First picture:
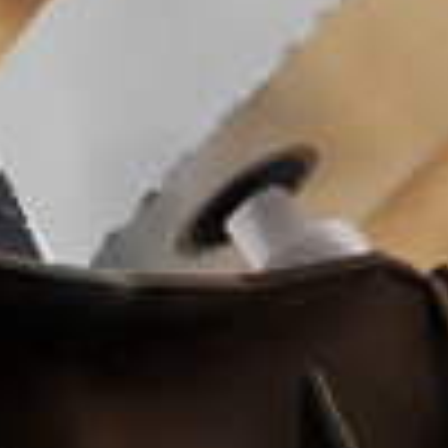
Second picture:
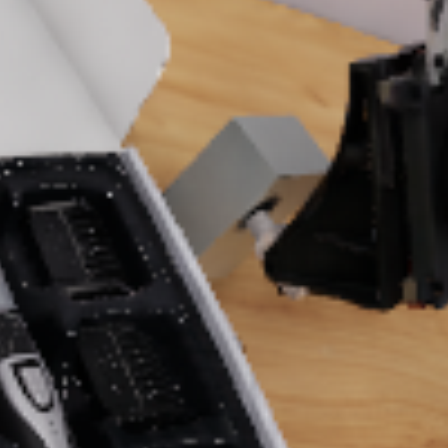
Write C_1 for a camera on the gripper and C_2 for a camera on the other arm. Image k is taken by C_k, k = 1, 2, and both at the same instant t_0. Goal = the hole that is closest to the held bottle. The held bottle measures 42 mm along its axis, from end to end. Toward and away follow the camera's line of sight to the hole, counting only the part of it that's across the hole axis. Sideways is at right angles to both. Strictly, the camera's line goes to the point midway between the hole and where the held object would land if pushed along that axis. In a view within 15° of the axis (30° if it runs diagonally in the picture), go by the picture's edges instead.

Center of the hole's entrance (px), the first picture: (247, 203)
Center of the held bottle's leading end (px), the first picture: (255, 209)
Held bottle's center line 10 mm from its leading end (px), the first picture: (291, 255)
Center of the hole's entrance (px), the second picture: (258, 213)
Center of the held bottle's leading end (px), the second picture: (254, 218)
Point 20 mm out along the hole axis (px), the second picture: (282, 247)
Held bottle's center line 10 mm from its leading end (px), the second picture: (267, 234)
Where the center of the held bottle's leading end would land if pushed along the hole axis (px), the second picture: (253, 216)
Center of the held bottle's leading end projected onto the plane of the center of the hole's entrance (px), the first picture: (253, 206)
